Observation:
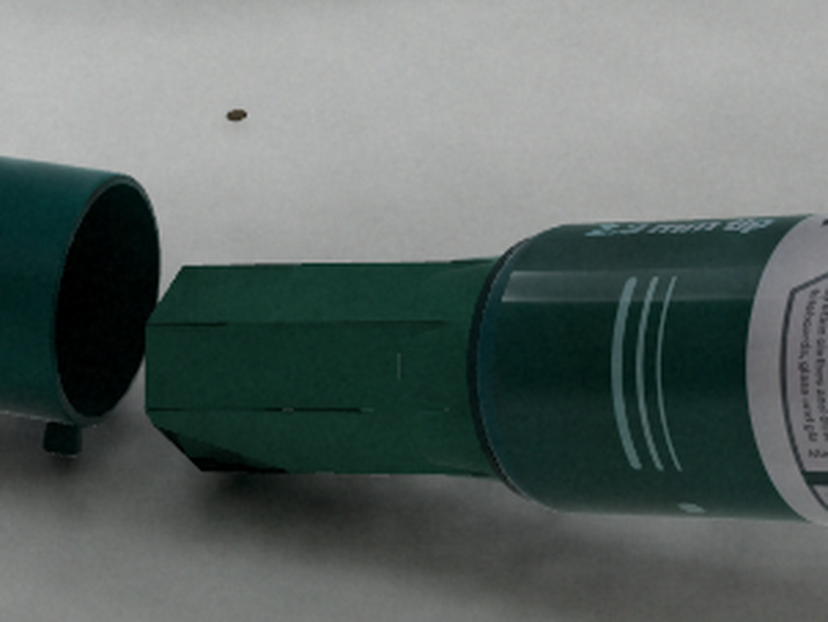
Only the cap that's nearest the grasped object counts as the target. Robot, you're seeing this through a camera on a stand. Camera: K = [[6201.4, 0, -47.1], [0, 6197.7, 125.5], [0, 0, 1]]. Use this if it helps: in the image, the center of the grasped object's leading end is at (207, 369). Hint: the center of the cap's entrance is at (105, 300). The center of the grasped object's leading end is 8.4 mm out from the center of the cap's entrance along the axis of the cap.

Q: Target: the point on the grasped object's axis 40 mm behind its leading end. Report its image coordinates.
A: (685, 368)
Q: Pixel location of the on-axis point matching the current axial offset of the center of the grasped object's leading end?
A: (212, 318)
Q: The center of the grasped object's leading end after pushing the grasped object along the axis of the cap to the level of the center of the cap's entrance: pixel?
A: (101, 350)
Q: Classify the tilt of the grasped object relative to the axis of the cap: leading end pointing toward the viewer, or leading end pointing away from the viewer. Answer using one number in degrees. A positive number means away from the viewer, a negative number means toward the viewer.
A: +14
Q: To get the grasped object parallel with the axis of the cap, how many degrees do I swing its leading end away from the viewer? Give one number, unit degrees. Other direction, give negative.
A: -14
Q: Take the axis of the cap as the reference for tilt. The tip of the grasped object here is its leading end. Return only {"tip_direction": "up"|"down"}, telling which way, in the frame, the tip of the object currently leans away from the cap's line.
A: {"tip_direction": "down"}
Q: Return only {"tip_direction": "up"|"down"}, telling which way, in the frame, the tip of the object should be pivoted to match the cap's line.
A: {"tip_direction": "up"}
